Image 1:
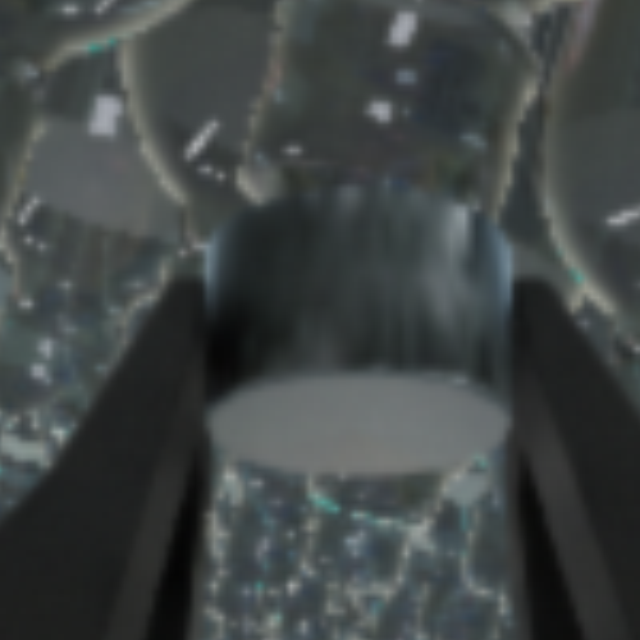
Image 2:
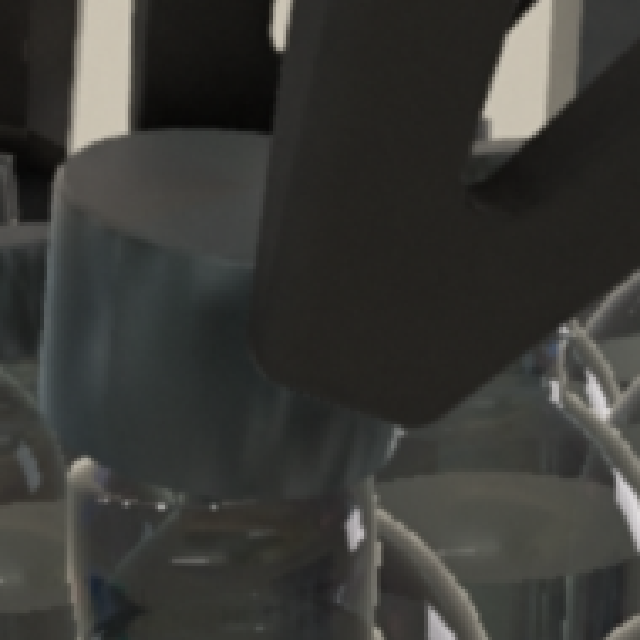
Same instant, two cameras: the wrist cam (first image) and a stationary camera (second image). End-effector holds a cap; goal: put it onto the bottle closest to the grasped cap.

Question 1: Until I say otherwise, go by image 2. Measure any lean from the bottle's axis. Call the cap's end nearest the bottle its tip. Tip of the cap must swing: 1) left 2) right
2
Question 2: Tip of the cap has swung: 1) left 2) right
1
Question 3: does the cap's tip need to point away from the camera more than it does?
no
